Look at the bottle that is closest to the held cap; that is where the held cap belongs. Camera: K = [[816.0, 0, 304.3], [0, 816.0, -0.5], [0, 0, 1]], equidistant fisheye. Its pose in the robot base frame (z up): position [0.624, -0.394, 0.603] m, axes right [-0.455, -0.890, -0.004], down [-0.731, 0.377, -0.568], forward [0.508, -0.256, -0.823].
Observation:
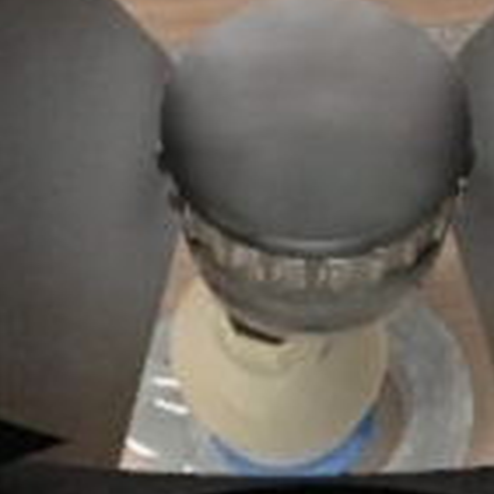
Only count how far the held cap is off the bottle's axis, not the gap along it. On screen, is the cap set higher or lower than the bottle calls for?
lower
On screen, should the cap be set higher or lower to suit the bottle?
higher
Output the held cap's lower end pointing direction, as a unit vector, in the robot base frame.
[-0.08, 0.03, -1.00]
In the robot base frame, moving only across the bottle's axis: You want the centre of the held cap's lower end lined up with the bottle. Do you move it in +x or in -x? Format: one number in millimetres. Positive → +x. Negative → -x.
12.6
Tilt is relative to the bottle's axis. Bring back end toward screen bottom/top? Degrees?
Toward screen bottom, 5°
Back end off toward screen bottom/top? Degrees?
Toward screen top, 5°
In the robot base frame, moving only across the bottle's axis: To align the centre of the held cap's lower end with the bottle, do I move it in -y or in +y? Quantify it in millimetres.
+y, 3.2 mm
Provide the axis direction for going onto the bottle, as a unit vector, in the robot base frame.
[0.00, 0.00, -1.00]
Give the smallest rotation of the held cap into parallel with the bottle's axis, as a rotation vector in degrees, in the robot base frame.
[-2, -4, 0]
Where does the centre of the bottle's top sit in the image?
[273, 291]
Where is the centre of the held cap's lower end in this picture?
[315, 223]
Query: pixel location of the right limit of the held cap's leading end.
[440, 221]
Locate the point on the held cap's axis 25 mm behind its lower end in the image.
[315, 128]
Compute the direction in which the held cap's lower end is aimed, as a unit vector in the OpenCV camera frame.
[0.01, 0.64, 0.77]
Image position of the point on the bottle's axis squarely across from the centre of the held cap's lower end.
[251, 156]
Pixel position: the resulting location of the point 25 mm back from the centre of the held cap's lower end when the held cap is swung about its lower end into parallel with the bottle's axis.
[317, 146]
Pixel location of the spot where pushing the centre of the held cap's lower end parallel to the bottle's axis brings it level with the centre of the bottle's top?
[312, 334]
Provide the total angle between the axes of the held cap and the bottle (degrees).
5°
